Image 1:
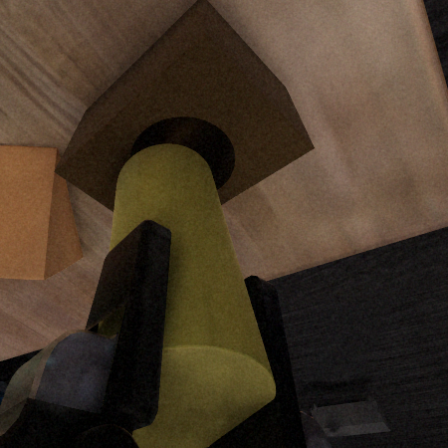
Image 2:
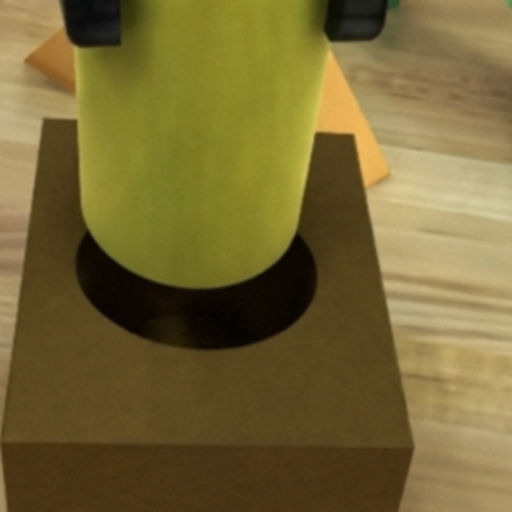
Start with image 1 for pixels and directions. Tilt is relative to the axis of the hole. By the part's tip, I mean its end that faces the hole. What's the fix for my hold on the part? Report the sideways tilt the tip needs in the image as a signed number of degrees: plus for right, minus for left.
7°
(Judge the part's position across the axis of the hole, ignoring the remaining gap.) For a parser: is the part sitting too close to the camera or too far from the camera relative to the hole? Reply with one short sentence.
It is too far from the camera.
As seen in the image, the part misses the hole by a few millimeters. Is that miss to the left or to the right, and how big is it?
To the left, 6 mm
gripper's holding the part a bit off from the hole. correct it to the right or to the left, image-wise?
to the right
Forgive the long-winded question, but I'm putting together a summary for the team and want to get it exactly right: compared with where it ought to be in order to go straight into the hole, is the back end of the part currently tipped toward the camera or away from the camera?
Toward
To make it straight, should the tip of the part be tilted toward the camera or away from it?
The tip should be tilted 9° toward the camera.
